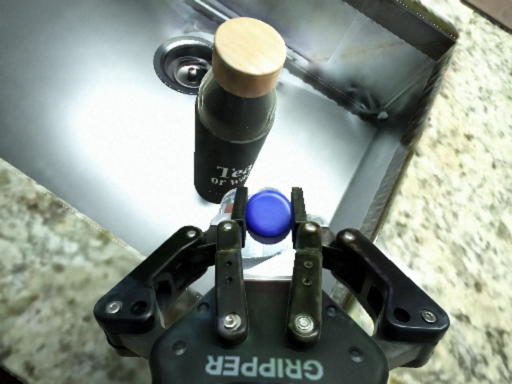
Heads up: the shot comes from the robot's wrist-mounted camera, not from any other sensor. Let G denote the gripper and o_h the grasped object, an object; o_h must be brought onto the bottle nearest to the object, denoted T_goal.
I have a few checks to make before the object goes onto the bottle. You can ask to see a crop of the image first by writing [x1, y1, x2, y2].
[220, 160, 340, 280]
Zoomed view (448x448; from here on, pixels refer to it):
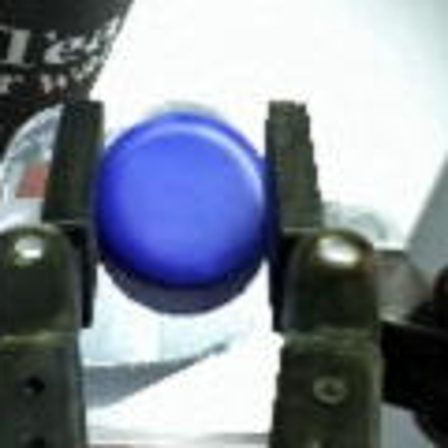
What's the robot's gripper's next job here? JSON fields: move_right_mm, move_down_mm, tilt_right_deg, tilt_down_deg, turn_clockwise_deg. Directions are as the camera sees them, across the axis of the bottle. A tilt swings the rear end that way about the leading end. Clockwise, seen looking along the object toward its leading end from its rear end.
{"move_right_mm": 3.4, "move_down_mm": -15.3, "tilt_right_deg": 14, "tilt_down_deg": 1, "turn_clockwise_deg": 0}
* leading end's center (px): (181, 230)
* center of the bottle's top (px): (190, 160)
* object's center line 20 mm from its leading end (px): (182, 197)
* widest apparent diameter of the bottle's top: 134 px
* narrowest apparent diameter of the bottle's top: 122 px
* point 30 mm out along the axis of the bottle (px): (236, 105)
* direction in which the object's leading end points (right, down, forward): [0.04, 0.36, 0.93]
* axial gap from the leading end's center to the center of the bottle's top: 6 mm
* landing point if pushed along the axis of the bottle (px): (174, 238)
